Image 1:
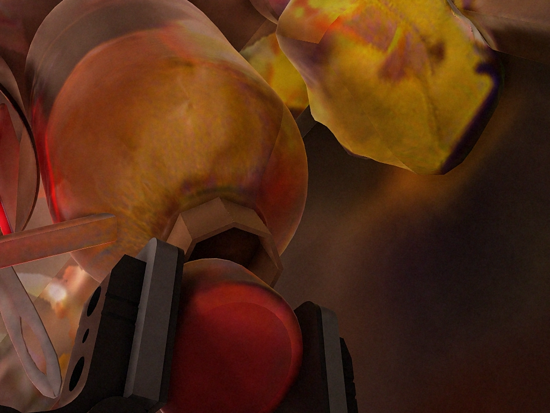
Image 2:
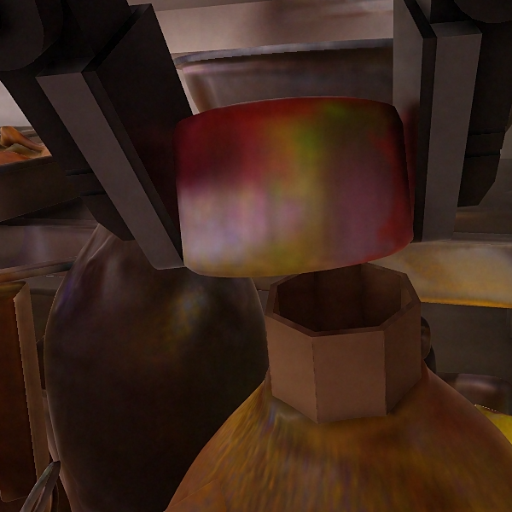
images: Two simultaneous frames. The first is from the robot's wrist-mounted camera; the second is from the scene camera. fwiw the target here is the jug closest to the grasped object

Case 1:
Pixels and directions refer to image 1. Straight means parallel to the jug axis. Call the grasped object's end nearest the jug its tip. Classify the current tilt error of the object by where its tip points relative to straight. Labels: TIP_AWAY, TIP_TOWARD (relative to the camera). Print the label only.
TIP_AWAY
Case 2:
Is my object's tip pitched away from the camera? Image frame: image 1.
Yes.
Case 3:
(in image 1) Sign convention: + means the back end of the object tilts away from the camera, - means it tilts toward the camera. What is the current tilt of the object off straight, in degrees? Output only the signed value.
-10
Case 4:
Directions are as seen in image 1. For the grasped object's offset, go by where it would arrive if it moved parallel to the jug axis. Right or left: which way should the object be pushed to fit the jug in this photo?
It should be pushed to the right.
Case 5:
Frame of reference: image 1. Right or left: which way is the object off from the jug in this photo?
It's off to the left.
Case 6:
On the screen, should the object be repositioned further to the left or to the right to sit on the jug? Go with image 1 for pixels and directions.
It should be repositioned further to the right.
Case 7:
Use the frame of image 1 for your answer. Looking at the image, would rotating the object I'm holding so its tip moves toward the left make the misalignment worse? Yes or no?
Yes
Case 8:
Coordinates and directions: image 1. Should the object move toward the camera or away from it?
toward
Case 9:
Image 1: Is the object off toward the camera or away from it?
away
